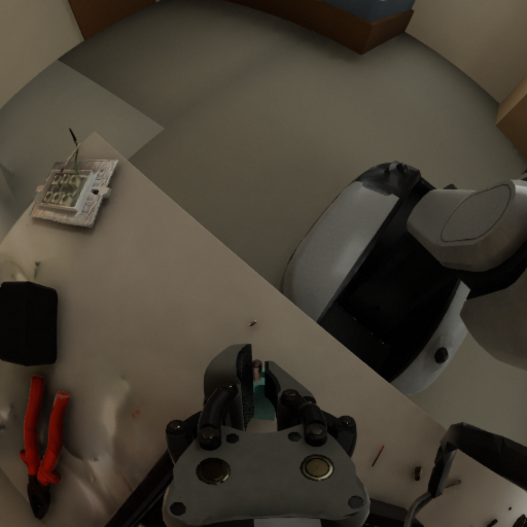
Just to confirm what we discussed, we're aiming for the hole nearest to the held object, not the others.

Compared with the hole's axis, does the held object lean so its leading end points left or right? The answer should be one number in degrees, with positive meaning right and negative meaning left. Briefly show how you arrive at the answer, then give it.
Leading end at (257, 380)
10 mm back along its center line: (256, 369)
If it were straight, that would be at (257, 369)
The difference has a component of 0.9 px left
At about 1.46 px/mm, that's 0.9 / 1.46 = 0.6 mm
Its rear end leans asin(0.6 / 10) = 3° that way, so its leading end points right
=> 3
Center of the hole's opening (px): (261, 389)
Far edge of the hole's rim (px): (262, 384)
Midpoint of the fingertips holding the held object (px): (258, 365)
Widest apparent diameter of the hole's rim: 15 px
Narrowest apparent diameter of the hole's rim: 9 px
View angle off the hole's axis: 49°
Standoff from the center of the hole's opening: 9.1 mm
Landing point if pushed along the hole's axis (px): (256, 389)
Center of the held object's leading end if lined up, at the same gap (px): (262, 380)
